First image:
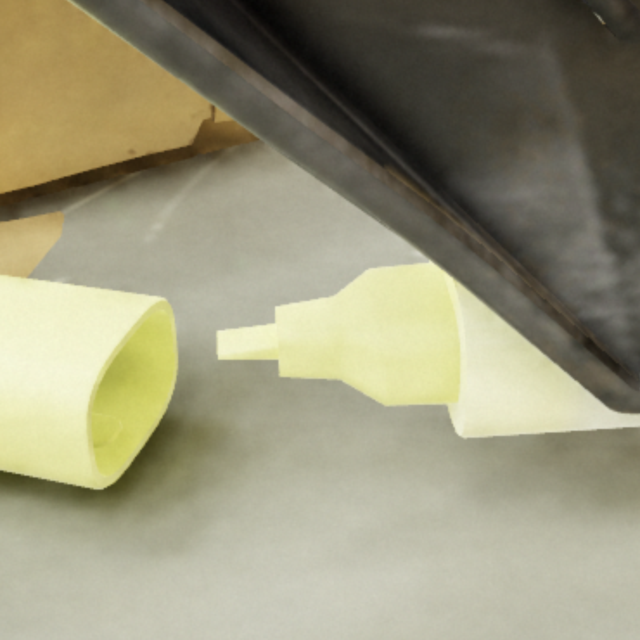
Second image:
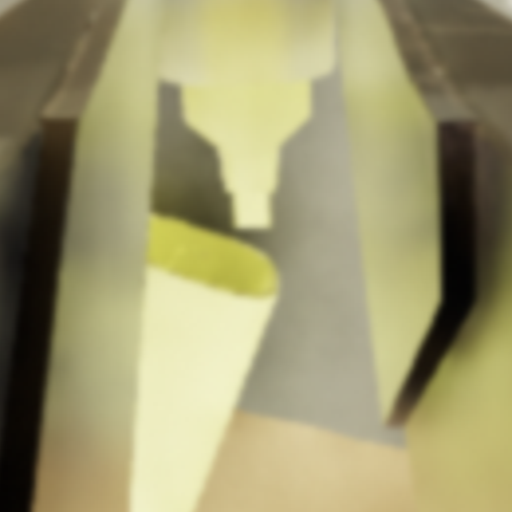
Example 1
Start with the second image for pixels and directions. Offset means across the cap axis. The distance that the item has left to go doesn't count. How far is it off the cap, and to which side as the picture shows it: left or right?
5.3 mm to the right
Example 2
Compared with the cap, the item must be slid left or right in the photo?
Left
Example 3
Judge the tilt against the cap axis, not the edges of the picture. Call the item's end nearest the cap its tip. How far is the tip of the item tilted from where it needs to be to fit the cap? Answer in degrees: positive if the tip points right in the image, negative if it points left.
+21°
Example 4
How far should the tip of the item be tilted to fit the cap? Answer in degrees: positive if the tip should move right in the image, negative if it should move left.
-21°
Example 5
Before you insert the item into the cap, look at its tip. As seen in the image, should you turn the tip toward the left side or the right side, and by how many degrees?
The left side, 21 degrees
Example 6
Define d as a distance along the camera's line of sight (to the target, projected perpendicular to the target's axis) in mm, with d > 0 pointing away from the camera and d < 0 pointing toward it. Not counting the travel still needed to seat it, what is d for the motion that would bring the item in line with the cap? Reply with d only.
9.5
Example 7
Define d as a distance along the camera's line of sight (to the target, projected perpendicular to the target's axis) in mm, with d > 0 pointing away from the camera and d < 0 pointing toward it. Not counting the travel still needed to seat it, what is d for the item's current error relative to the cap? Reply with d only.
-9.5
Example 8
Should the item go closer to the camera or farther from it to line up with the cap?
Farther
